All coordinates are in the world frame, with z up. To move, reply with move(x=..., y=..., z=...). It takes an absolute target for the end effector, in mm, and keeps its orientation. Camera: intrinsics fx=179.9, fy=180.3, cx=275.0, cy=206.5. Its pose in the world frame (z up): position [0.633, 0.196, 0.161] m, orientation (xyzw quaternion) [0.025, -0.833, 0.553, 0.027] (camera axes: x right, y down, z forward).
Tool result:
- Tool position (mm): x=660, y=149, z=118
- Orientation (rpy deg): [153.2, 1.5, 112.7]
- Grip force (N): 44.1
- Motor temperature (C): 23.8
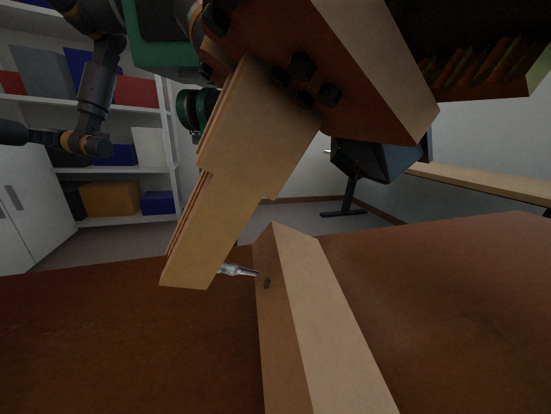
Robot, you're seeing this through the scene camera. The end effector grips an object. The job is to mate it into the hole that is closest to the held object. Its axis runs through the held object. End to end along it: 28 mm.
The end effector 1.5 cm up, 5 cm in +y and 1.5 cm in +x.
move(x=675, y=199, z=133)
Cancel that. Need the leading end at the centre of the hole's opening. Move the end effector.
move(x=656, y=148, z=113)
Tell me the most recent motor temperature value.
23.8 C
